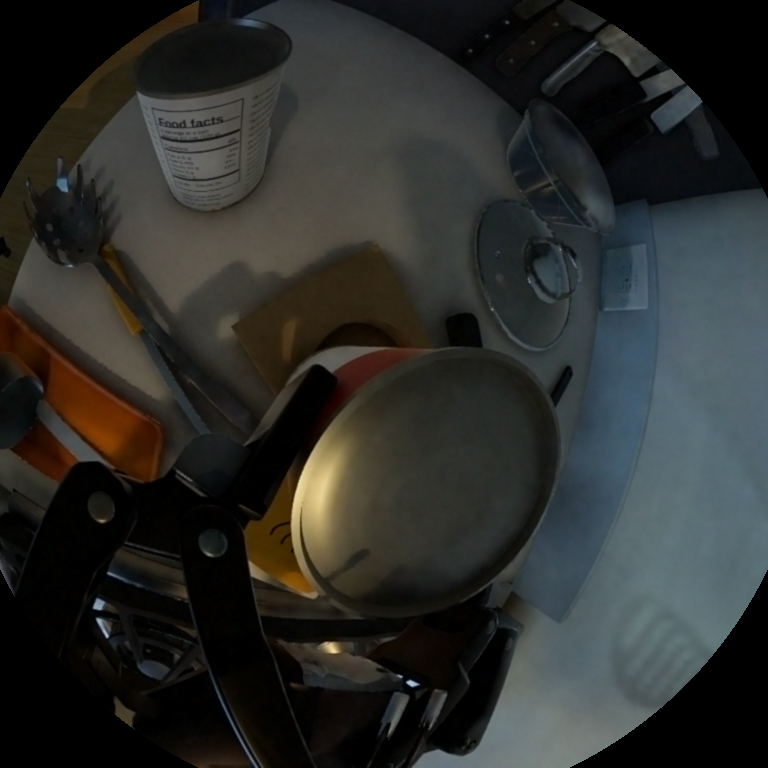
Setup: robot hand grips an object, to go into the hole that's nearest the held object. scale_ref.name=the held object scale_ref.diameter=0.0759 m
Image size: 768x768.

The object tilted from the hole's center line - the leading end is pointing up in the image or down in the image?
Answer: Up

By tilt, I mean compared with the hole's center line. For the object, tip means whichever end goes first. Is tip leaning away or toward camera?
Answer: away

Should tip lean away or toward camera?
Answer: toward

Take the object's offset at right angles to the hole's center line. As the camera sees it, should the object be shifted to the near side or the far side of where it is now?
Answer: the far side

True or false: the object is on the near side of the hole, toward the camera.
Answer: True
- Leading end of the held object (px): (346, 411)
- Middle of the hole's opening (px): (369, 380)
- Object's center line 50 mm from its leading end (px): (375, 437)
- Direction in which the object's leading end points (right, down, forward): [-0.35, -0.13, 0.93]
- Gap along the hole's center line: 11.6 mm
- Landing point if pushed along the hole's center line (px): (341, 408)
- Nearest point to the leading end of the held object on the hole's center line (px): (376, 381)
